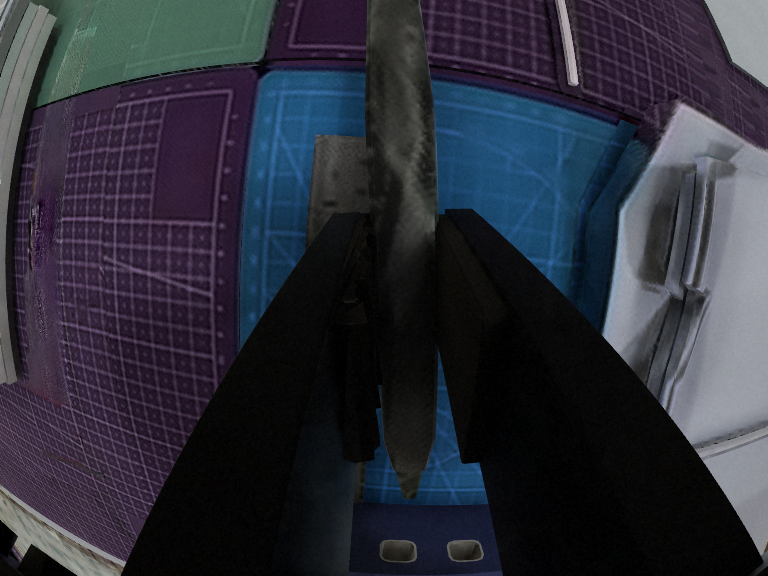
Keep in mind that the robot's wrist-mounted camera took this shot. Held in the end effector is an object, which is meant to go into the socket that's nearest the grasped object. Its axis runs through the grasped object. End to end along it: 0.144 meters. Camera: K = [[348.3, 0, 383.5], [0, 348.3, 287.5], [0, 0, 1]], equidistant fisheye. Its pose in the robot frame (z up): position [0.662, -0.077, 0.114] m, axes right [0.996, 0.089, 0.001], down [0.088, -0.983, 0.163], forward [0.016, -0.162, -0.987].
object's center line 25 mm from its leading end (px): (408,443)

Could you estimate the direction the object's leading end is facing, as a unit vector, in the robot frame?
[0.14, -0.98, -0.13]
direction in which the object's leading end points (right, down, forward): [0.05, 0.96, 0.29]
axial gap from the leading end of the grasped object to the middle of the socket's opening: 31.7 mm
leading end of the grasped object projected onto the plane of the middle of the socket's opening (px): (398,554)

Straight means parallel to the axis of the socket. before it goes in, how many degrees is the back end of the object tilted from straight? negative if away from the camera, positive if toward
+9°
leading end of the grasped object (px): (409,498)
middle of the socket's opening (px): (398,550)

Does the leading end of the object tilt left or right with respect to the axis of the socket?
right

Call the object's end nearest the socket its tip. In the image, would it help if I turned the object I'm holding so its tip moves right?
No
